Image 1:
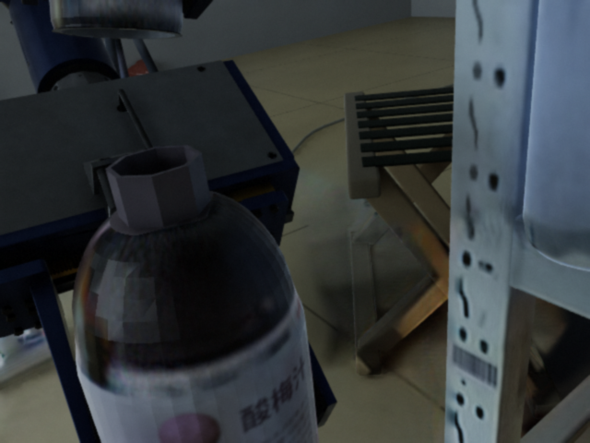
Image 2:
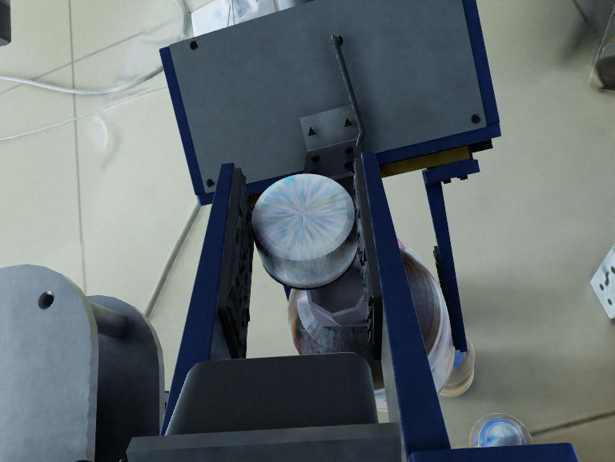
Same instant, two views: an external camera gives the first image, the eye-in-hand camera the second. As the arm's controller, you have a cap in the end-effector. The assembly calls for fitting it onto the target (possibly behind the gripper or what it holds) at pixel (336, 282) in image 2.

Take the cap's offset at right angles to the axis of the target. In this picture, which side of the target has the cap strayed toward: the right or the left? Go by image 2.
It has strayed toward the left.
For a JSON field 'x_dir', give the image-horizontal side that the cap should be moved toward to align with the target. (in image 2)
right
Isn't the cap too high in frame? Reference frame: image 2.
Yes
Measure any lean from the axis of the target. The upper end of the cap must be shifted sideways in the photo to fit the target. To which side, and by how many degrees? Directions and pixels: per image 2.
Left, 11°
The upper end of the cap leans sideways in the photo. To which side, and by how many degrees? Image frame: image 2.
Right, 11°
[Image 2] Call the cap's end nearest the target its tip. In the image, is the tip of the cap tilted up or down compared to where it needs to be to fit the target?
down
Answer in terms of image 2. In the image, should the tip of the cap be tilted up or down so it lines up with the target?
up
